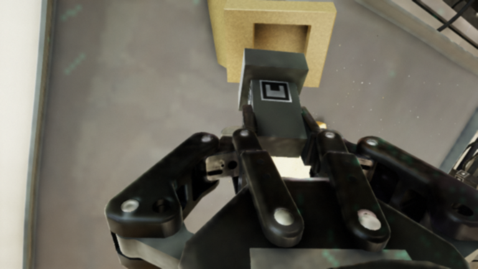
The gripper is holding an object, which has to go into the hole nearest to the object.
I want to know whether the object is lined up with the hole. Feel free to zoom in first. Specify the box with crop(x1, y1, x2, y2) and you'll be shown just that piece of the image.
crop(140, 0, 370, 230)
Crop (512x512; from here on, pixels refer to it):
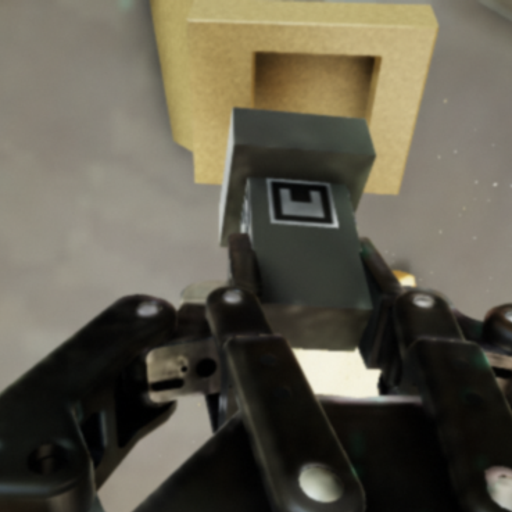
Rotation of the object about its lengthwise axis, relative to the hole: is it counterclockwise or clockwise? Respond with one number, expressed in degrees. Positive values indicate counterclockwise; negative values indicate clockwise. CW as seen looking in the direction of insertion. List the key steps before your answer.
Across its leading end, its midline runs from [225, 162] to [348, 172]
Matched to the hole, that would run from [224, 168] to [349, 166]
So it's rolled about 7° clockwise
Answer: -7
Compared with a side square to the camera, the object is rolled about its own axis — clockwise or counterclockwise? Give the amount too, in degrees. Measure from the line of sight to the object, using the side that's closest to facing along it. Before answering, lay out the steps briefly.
Across its leading end, its midline runs from [225, 162] to [348, 172]
Square to the camera, that would run from [225, 177] to [350, 157]
So it's rolled about 17° clockwise
Answer: 17° clockwise
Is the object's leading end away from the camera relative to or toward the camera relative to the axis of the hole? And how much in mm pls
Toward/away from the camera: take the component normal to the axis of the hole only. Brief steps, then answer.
Leading end at [287, 167], hole at [310, 114]
Gap along the axis ≈ 35.5 mm
Pushed straight in, it lands at [291, 116]
Its miss has a component of 2.2 px away from the camera
Scale that way ≈ 2.5 px/mm
Offset = 2.2 / 2.5 = 0.9 mm
Answer: 0.9 mm away
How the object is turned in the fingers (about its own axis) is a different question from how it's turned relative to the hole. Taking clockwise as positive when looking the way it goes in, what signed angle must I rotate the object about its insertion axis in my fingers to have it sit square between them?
-3°
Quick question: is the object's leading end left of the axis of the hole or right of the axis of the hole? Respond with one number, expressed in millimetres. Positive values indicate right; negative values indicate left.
-7.1
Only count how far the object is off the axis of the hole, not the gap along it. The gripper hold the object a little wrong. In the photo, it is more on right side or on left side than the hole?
Left side
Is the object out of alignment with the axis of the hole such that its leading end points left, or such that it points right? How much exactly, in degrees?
7° left
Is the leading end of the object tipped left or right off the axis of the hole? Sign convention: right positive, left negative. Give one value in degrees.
-7
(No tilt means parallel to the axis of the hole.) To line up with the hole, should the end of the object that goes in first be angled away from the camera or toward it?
away
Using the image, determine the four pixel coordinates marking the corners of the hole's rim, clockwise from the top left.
[252, 51], [382, 55], [361, 169], [249, 163]
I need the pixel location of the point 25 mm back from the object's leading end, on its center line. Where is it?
[293, 218]
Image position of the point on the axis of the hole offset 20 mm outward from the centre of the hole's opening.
[309, 141]
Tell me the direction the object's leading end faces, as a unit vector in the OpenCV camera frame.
[-0.01, -0.77, 0.64]
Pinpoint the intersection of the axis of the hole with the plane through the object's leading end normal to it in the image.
[309, 165]
